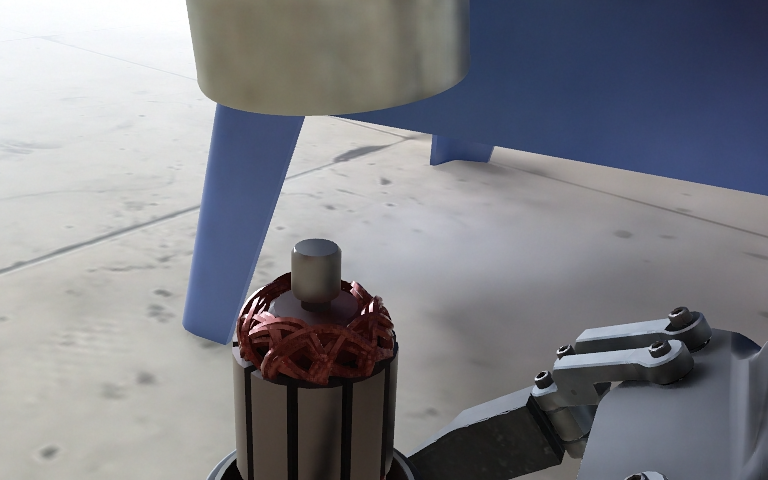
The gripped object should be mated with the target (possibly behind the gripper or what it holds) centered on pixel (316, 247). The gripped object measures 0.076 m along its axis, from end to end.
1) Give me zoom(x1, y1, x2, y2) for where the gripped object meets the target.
zoom(110, 0, 560, 450)
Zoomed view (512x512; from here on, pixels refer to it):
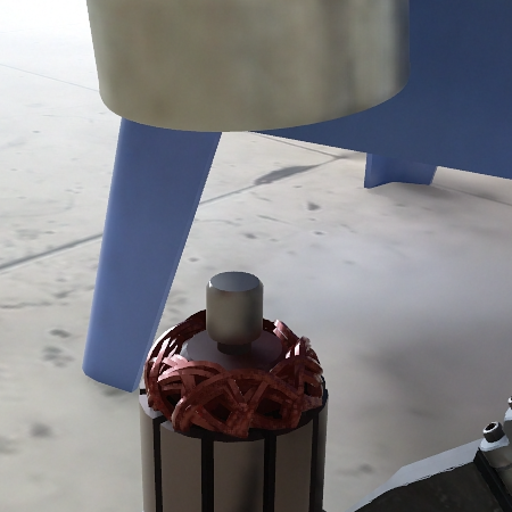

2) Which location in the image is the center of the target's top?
(235, 281)

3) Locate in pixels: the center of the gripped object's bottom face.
(256, 79)

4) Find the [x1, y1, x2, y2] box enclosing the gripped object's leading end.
[100, 39, 410, 132]

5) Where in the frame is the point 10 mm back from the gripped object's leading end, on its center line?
(251, 27)

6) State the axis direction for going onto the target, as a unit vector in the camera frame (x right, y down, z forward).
[-0.04, 0.91, 0.40]

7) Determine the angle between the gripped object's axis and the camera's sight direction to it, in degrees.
74°

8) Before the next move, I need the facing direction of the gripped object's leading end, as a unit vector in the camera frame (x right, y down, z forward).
[0.05, 0.88, 0.47]

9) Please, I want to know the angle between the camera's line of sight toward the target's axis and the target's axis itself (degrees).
66°

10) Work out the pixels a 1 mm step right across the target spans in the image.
5.0

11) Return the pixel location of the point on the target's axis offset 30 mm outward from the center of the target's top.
(235, 136)

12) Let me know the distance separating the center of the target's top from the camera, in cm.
18.9 cm

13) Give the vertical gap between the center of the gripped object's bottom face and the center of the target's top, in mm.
39 mm

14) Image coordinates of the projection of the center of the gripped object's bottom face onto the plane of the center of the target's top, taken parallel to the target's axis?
(253, 266)

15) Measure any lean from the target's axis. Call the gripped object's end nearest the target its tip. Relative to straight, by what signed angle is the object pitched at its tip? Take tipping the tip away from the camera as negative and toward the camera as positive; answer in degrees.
-4°

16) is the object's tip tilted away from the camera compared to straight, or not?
yes

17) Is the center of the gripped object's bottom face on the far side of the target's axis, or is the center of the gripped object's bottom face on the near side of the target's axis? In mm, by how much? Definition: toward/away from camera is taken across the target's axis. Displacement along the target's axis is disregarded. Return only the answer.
far side, 7 mm

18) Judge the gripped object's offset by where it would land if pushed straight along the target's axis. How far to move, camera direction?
7 mm toward the camera.

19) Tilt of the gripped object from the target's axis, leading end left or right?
right

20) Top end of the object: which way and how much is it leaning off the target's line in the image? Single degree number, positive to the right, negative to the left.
-6°
